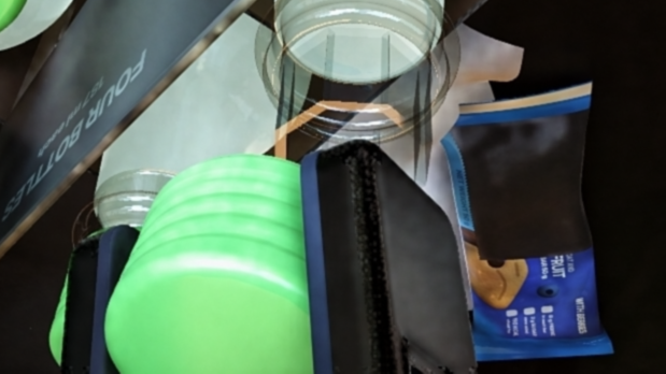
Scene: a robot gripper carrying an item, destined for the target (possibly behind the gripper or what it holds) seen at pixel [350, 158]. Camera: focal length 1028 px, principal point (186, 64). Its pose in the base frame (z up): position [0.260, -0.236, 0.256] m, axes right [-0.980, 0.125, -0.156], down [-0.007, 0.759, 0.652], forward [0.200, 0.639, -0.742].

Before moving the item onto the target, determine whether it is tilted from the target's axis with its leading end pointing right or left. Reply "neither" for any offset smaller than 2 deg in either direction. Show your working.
Leading end at (261, 245)
10 mm back along its center line: (243, 309)
If it were straight, that would be at (251, 322)
The difference has a component of 9.5 px left
At about 9.89 px/mm, that's 9.5 / 9.89 = 1.0 mm
Its back end leans asin(1.0 / 10) = 6° that way, so its leading end points right
So: Right
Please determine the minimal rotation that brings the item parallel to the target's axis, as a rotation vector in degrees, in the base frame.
[-11, -4, 0]
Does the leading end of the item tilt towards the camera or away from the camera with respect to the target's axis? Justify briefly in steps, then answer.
If it were straight, the item would be seen about 51° from end-on
It's seen about 42° from end-on
Its back end leans 51 - 42 = 9° towards the camera, so its leading end points away from the camera
So: Away
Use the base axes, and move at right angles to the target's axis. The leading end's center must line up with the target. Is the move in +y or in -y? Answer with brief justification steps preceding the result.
Move right ≈ 9.3 mm, along [-0.99, 0.11, 0.00]
Move away from the camera ≈ 4.8 mm, along [0.11, 0.99, 0.00]
y: 9.3 × 0.11 + 4.8 × 0.99 = 5.8 mm
So: +y
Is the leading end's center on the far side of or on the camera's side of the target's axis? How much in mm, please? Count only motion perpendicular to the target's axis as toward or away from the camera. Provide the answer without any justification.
Camera's side, 4.8 mm
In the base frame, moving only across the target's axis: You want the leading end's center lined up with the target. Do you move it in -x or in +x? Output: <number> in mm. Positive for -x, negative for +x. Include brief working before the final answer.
Move right ≈ 9.3 mm, along [-0.99, 0.11, 0.00]
Move away from the camera ≈ 4.8 mm, along [0.11, 0.99, 0.00]
x: 9.3 × -0.99 + 4.8 × 0.11 = -8.7 mm
So: 8.7
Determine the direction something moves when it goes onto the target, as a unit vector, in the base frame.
[0.00, 0.00, -1.00]
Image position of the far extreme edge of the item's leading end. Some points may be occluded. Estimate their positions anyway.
(254, 329)
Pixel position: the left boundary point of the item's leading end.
(149, 225)
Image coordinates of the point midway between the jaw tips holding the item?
(257, 228)
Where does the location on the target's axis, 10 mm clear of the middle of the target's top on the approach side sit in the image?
(347, 219)
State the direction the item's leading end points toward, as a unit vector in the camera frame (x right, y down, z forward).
[0.25, -0.50, 0.83]
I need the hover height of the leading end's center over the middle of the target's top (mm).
19.1 mm
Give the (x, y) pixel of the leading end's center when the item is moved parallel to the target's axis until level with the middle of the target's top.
(277, 123)
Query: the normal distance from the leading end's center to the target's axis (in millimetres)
10.5 mm
